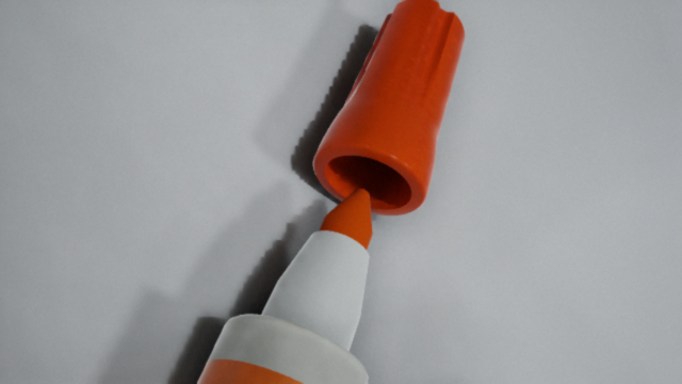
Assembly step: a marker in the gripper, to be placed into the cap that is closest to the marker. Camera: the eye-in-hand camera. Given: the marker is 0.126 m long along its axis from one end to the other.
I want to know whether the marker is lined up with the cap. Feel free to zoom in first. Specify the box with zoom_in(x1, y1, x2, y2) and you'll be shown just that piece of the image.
zoom_in(240, 50, 570, 380)
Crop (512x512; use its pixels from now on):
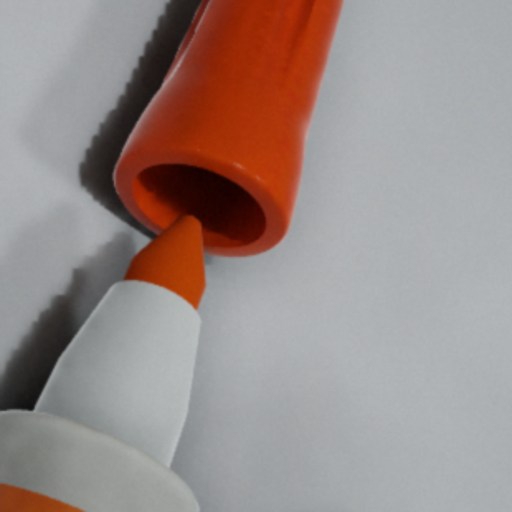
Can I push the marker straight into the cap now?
Yes. It's lined up and straight, so push it straight in.
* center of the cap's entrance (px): (198, 207)
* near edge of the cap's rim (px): (212, 171)
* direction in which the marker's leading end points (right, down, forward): [0.34, -0.80, 0.50]
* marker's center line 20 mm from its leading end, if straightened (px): (105, 448)
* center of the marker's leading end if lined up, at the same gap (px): (191, 226)
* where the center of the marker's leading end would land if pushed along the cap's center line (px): (199, 196)
